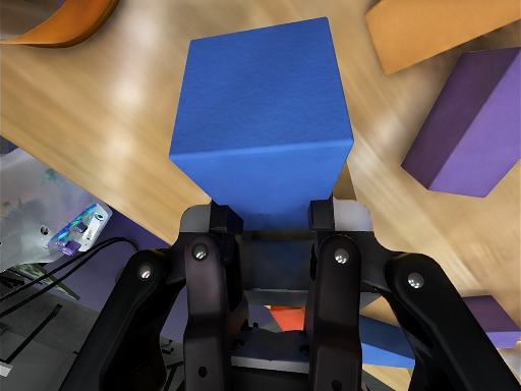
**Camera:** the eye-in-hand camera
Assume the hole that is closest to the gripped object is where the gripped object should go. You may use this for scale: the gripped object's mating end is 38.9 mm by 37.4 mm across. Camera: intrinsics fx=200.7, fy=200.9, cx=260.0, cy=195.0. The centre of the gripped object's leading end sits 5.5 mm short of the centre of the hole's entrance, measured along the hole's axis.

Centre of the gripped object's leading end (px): [277, 196]
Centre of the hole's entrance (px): [280, 205]
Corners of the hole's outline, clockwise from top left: [249, 178], [314, 174], [322, 239], [240, 240]
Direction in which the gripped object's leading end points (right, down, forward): [0.15, 0.36, 0.92]
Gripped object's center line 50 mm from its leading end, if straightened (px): [264, 118]
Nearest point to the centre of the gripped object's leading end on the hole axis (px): [279, 199]
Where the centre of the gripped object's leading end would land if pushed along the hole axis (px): [278, 202]
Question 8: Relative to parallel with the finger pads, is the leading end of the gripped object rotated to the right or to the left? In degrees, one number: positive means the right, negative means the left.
0.5
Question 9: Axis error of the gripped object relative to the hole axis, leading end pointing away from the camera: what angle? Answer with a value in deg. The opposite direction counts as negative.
15.3
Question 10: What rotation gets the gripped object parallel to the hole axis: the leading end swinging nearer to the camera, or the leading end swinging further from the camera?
Nearer
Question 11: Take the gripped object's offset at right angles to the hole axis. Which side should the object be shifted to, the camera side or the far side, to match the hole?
The camera side, 2.4 mm.
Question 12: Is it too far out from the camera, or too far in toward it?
Too far out from the camera, 2.4 mm.
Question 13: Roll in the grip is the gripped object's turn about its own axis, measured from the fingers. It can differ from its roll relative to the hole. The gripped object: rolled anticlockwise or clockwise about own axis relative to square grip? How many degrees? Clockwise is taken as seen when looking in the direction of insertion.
Anticlockwise, 2.0 degrees
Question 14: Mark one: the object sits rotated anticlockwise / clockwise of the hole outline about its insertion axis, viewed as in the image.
anticlockwise
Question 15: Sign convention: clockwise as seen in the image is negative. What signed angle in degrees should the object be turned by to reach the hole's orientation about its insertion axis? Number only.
-1.8
